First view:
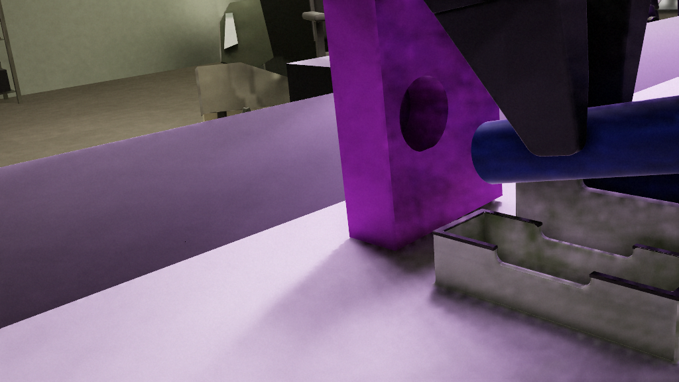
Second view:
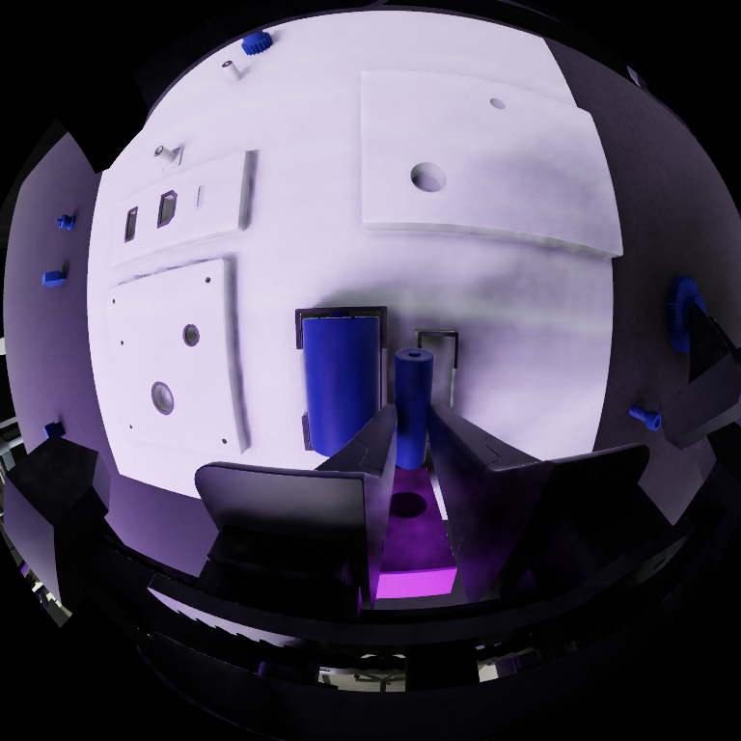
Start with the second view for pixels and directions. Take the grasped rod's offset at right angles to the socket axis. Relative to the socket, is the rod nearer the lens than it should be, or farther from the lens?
Farther
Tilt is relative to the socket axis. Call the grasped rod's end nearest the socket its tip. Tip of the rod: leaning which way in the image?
Left
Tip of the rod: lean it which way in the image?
Right
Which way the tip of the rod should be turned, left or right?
It should be turned to the right.
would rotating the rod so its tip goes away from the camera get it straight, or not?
no
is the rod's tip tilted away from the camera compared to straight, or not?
yes
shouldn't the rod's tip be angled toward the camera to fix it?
yes
